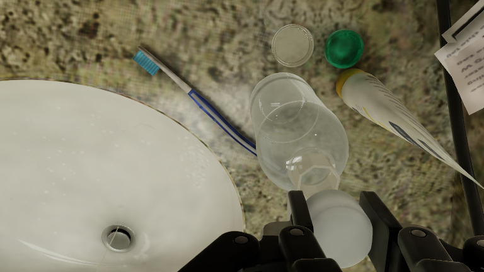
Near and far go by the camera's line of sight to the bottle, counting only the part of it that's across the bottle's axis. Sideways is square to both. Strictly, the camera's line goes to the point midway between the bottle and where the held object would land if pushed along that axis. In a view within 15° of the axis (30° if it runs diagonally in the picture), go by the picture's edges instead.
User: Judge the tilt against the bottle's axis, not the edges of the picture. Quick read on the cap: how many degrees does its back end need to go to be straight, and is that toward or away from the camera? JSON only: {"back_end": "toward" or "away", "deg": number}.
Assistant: {"back_end": "away", "deg": 11}
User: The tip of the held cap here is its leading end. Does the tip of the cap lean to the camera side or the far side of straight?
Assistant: It leans to the far side, by 11°.
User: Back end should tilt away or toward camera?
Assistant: away
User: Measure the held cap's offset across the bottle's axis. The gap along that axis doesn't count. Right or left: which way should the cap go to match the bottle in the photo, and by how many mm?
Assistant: Right, 1.4 mm
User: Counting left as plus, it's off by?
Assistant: 1.4 mm
